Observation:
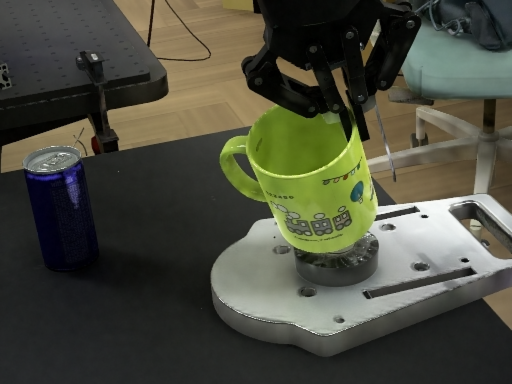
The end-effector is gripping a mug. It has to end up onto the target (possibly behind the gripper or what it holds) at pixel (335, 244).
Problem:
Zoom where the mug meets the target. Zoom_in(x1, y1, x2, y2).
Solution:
zoom_in(220, 90, 470, 340)
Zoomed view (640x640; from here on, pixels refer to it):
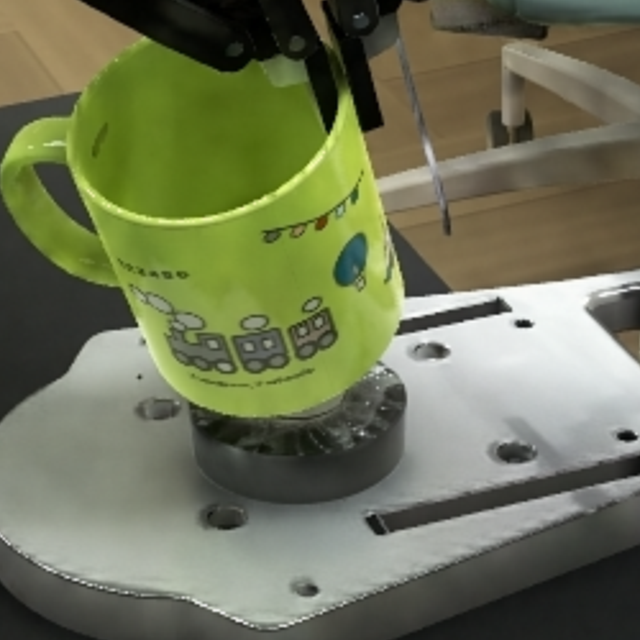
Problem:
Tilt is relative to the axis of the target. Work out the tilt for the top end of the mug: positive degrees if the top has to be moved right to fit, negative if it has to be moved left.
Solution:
+10.9°
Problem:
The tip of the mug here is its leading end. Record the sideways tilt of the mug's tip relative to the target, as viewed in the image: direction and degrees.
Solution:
Right, 10.9°
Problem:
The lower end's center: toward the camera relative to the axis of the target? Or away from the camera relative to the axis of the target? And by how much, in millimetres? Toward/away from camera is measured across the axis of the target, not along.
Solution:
Away, 2.3 mm
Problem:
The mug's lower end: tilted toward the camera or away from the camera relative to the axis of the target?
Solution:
Away
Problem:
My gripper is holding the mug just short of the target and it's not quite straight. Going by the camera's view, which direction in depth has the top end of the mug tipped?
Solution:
Toward the camera
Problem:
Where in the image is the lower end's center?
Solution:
(276, 314)
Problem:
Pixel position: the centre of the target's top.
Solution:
(296, 395)
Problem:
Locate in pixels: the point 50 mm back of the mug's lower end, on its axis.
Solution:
(240, 214)
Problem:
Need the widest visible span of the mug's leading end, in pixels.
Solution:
259 px
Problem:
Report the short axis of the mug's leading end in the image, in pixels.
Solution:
195 px
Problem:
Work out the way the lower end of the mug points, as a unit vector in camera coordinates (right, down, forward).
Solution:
[0.28, 0.63, 0.72]
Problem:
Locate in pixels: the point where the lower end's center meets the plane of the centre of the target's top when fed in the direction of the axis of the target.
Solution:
(279, 392)
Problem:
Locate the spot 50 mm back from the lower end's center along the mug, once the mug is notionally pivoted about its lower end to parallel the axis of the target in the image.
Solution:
(269, 176)
